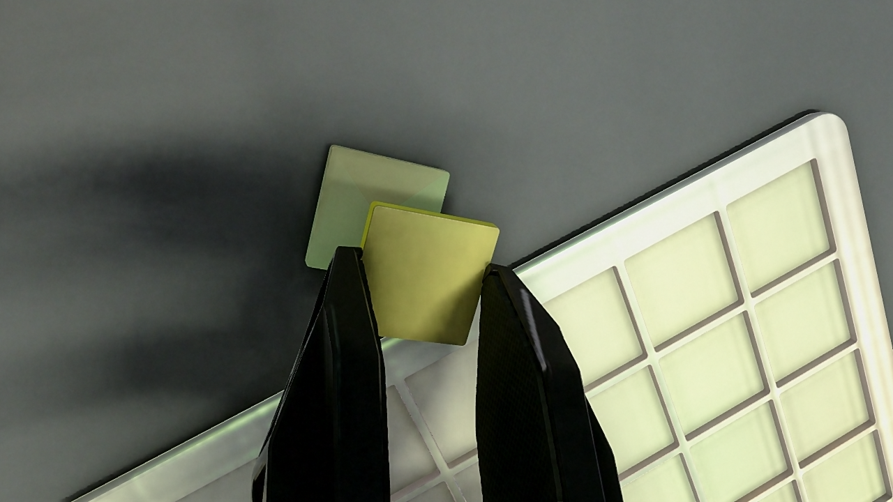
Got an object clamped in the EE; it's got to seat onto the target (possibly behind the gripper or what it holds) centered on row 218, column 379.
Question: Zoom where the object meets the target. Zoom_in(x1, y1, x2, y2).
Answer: zoom_in(250, 120, 610, 480)
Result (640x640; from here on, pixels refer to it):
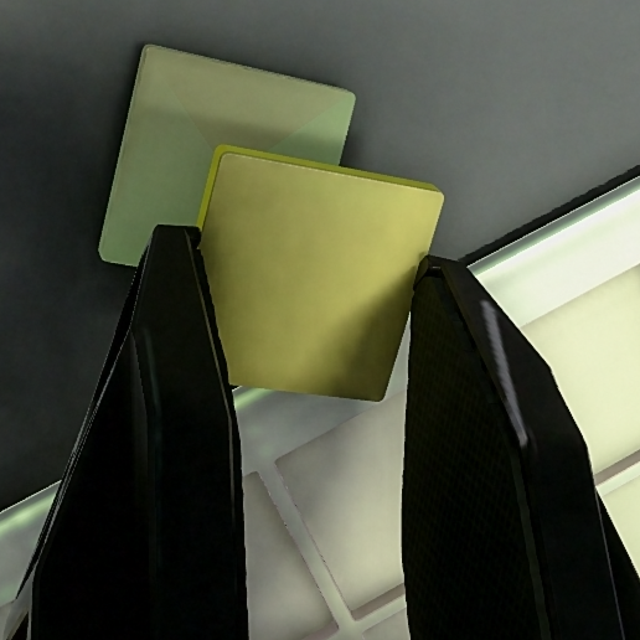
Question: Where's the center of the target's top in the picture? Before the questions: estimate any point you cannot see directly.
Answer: [229, 176]
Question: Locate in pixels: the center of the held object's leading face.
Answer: [300, 274]
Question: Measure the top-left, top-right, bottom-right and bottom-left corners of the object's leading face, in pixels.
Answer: [216, 142], [436, 184], [374, 391], [160, 365]
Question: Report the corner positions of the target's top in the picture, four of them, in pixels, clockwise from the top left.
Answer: [145, 44], [358, 93], [306, 296], [97, 261]
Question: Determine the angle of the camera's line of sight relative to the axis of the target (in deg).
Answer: 16.3
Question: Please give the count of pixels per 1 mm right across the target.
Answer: 8.1
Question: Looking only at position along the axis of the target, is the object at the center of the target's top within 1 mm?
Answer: No
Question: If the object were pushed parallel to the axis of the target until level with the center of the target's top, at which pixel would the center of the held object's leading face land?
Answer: [271, 240]
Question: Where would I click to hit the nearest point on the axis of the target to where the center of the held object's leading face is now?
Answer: [255, 204]
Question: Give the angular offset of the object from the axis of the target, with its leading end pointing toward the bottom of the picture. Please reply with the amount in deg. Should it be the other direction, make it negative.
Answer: -5.2
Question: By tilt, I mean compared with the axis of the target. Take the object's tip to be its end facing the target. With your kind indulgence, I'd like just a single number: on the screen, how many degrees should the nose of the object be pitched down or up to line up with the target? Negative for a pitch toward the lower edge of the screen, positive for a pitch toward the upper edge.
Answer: -5.2°
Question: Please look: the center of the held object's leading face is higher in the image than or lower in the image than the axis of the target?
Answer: Lower
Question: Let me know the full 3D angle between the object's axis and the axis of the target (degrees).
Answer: 5.4
